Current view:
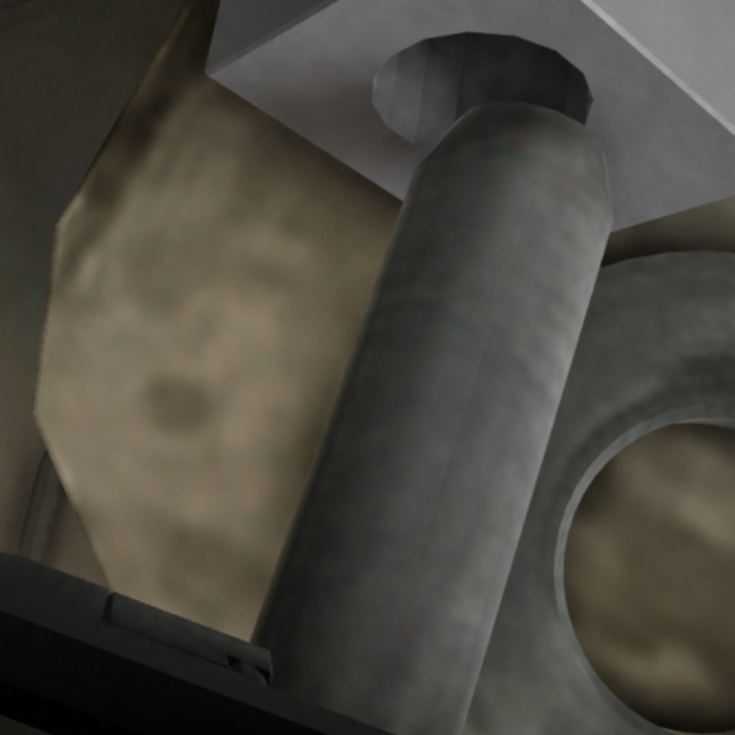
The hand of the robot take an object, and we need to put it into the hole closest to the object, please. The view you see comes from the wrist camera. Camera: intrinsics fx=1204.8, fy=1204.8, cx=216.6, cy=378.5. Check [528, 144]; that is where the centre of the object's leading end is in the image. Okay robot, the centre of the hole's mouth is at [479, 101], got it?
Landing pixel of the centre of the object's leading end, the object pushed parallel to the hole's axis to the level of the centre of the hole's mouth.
[532, 111]

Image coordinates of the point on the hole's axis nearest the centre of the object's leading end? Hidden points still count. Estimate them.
[475, 134]

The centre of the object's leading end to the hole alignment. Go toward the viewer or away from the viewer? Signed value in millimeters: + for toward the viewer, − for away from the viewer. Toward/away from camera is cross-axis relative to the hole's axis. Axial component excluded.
1

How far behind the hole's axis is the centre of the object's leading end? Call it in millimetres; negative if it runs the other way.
1

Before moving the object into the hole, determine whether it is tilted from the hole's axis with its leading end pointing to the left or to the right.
Right

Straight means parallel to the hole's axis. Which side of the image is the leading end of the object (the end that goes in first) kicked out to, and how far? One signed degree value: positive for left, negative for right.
-10°

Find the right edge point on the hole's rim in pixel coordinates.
[592, 109]

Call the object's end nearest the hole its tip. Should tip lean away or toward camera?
away

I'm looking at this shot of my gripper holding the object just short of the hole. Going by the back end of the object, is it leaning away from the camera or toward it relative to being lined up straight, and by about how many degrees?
Away from the camera, 3°

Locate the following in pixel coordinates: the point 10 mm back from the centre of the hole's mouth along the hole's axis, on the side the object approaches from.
[470, 172]

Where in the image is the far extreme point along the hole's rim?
[474, 160]

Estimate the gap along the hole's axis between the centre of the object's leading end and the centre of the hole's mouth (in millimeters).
5 mm

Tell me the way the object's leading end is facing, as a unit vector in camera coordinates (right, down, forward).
[0.34, -0.90, 0.26]

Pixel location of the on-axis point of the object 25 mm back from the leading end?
[469, 329]
